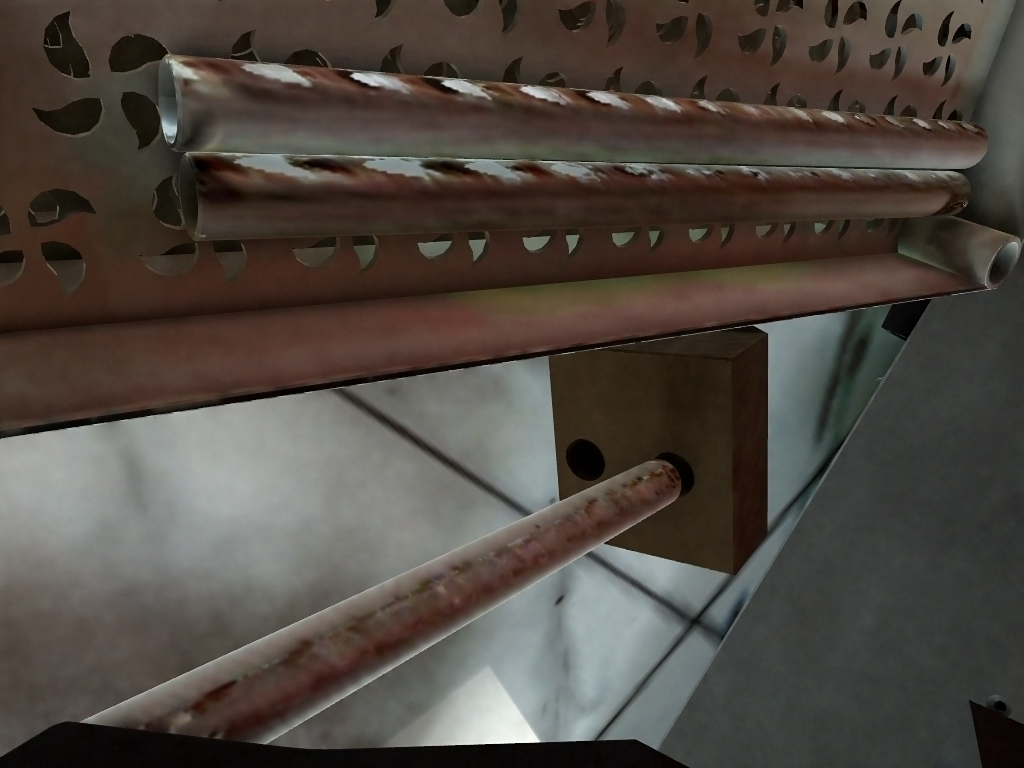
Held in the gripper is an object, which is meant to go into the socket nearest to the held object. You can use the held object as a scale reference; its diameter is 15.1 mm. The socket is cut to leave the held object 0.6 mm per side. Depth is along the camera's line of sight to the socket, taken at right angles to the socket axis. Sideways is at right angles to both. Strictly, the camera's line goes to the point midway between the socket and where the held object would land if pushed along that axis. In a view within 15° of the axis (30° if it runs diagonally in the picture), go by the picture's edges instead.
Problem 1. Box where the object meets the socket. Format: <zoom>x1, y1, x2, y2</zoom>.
<zoom>520, 360, 730, 570</zoom>
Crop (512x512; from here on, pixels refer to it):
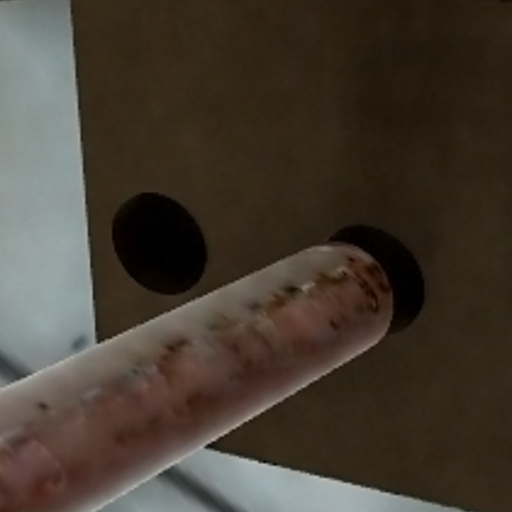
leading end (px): (340, 296)
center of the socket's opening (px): (369, 280)
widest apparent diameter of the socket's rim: 120 px
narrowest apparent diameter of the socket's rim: 97 px
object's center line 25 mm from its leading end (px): (256, 341)
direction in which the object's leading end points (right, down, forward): [0.56, -0.12, 0.82]
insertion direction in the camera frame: [0.58, -0.28, 0.77]
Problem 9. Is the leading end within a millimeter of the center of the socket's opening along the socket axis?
no
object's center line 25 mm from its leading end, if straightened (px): (252, 373)
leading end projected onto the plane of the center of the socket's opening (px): (381, 261)
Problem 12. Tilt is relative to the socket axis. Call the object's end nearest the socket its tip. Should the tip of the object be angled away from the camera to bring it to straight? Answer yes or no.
no
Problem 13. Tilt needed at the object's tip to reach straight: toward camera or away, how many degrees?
Toward, 8°
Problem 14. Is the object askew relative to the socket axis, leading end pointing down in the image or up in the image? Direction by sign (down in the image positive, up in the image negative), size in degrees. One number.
6
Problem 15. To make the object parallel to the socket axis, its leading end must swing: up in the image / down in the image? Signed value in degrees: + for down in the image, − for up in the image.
-6
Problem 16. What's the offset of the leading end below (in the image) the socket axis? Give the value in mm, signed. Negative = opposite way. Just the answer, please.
-0.8
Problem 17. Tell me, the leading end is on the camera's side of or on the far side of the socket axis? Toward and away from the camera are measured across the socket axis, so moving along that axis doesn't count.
camera's side
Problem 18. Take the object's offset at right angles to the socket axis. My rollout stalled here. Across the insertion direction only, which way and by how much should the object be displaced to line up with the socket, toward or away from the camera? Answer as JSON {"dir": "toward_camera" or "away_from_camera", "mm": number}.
{"dir": "away_from_camera", "mm": 3.6}
